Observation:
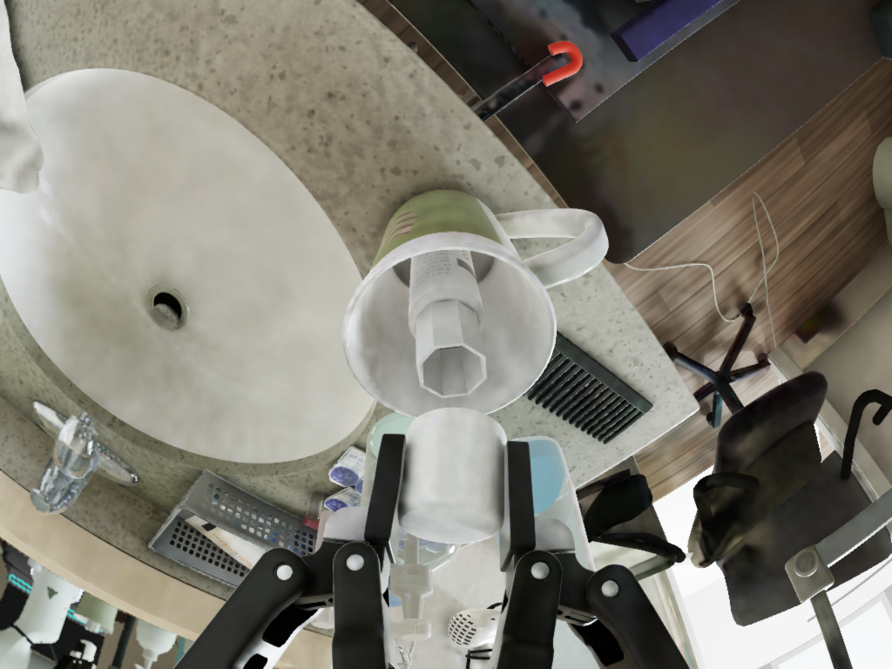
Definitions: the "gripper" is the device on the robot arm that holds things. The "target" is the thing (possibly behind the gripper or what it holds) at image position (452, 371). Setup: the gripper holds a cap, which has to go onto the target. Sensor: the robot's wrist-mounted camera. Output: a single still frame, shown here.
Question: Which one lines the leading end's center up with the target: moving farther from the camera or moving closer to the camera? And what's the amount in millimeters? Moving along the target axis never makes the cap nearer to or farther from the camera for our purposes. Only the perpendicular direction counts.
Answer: closer, 3.8 mm
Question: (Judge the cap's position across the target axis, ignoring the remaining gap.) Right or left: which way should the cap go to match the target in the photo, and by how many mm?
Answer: Right, 0.8 mm
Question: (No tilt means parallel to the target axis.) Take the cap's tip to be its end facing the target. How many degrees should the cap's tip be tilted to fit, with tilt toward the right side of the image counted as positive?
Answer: -8.2°
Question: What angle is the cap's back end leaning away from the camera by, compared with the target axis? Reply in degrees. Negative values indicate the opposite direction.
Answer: 6.3
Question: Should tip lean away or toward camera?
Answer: away
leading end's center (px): (456, 435)
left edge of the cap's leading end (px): (408, 434)
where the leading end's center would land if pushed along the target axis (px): (450, 379)
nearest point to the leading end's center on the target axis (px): (458, 428)
